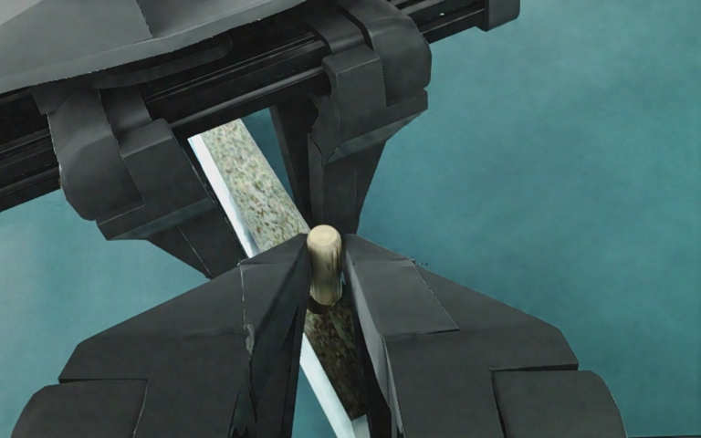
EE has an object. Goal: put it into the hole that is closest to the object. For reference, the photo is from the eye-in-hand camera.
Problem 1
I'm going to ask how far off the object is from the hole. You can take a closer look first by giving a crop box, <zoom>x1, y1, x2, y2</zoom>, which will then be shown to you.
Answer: <zoom>250, 200, 400, 350</zoom>
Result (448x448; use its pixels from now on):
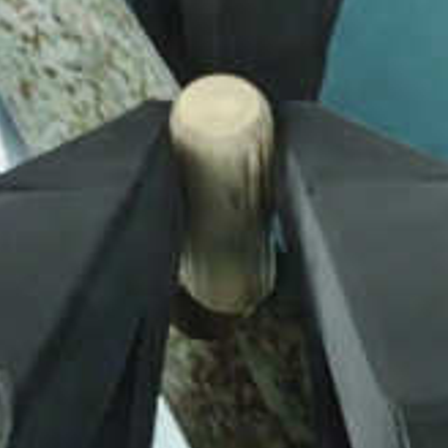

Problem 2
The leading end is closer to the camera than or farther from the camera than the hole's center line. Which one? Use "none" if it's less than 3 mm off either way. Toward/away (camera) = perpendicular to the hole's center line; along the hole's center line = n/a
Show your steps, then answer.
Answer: Leading end at (229, 285), hole at (213, 302)
Gap along the axis ≈ 1.4 mm
Pushed straight in, it lands at (232, 295)
Its miss has a component of 1.1 px farther from the camera
Scale that way ≈ 8.79 px/mm
Offset = 1.1 / 8.79 = 0.1 mm
Final answer: none

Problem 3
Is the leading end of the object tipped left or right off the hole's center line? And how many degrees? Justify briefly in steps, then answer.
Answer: Leading end at (229, 285)
20 mm back along its center line: (222, 140)
If it were straight, that would be at (187, 127)
The difference has a component of 30.5 px right
At about 12.64 px/mm, that's 30.5 / 12.64 = 2.4 mm
Its back end leans asin(2.4 / 20) = 7° that way, so its leading end points left
Final answer: 7 degrees left

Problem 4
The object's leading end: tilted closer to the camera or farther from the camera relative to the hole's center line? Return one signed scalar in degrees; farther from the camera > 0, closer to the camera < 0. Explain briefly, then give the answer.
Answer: If it were straight, the object would be seen about 41° from end-on
It's seen about 35° from end-on
Its back end leans 41 - 35 = 6° closer to the camera, so its leading end points farther from the camera
Final answer: 6
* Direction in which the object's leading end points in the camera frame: [0.00, 0.66, 0.75]
